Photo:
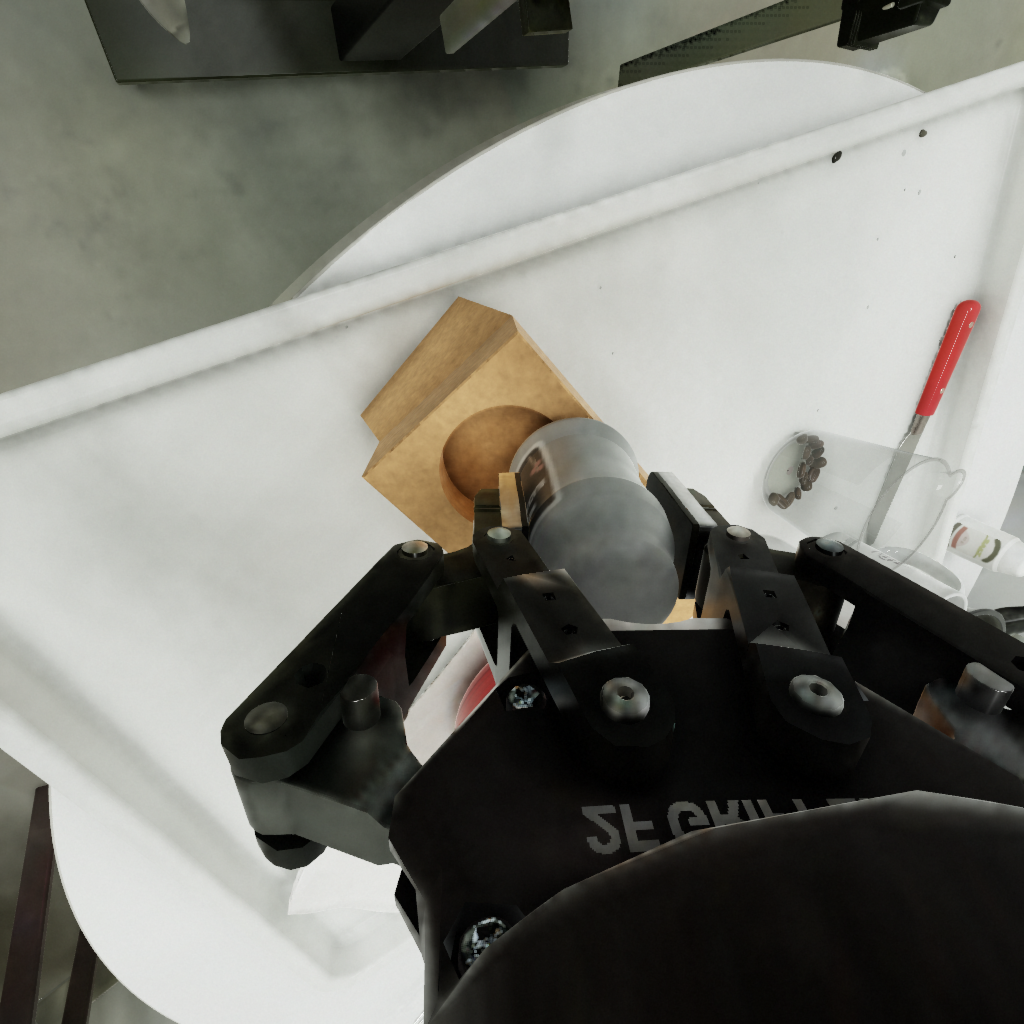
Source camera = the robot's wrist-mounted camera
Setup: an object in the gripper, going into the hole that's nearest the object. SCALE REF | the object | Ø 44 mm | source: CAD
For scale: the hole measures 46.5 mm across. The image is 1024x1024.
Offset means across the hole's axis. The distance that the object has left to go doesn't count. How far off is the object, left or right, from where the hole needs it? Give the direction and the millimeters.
21.0 mm right
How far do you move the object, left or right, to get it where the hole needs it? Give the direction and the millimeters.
21.0 mm left
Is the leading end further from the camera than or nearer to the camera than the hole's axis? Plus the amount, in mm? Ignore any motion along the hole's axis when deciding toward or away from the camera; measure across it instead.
6.5 mm further
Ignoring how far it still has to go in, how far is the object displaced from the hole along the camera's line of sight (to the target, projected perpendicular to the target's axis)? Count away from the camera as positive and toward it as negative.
+6.5 mm
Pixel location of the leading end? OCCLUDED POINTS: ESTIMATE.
(572, 479)
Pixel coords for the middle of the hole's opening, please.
(507, 471)
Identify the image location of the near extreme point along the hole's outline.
(490, 407)
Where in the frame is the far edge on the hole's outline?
(522, 529)
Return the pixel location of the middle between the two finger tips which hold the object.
(581, 501)
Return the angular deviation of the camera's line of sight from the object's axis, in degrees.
25
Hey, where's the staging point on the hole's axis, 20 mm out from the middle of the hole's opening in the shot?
(509, 496)
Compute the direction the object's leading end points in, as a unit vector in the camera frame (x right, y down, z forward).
[-0.06, -0.44, 0.89]
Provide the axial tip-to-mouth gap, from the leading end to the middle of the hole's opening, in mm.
4.4
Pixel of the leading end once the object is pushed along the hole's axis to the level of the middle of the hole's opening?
(570, 474)
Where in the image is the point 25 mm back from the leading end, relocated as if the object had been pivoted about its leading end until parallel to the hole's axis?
(584, 512)
